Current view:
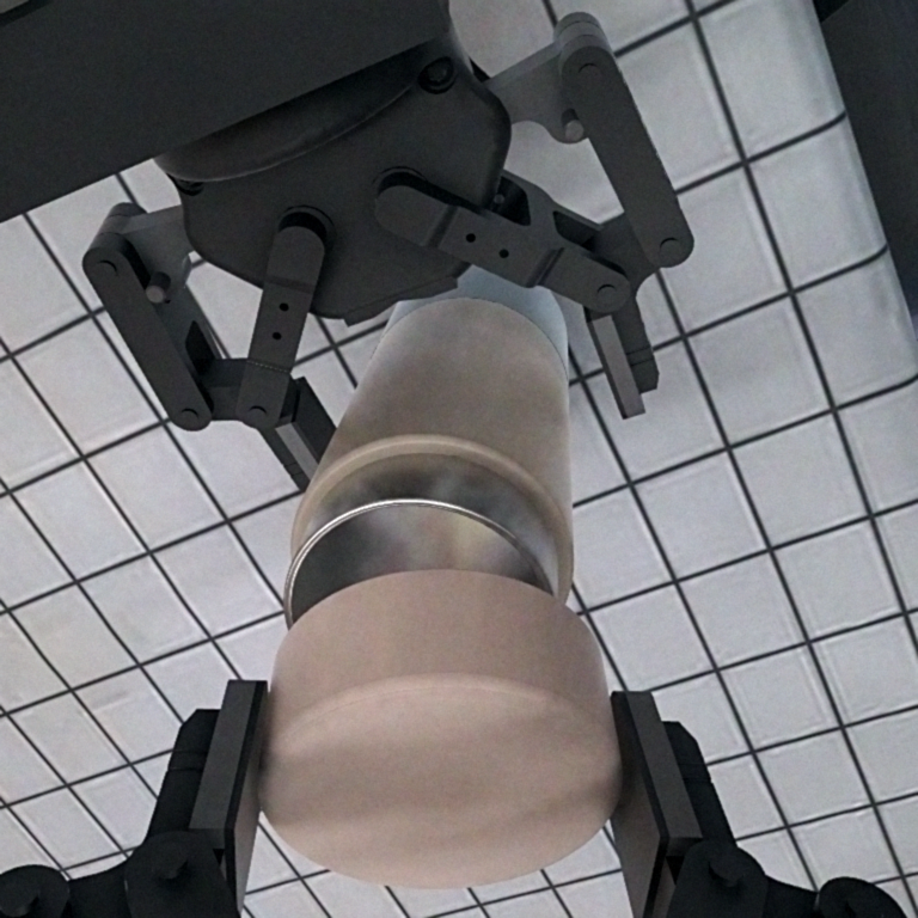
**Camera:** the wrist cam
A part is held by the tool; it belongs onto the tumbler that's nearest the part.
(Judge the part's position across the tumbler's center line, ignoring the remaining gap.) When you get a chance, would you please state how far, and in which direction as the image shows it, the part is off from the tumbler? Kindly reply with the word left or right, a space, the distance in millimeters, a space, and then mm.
right 6.3 mm
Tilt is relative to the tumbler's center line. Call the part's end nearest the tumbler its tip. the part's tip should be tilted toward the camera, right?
no
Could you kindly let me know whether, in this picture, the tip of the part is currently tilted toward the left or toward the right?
The tip is tilted toward the left.
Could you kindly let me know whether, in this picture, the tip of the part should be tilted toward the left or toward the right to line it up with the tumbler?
The tip should be tilted toward the right.
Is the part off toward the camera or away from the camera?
away from the camera
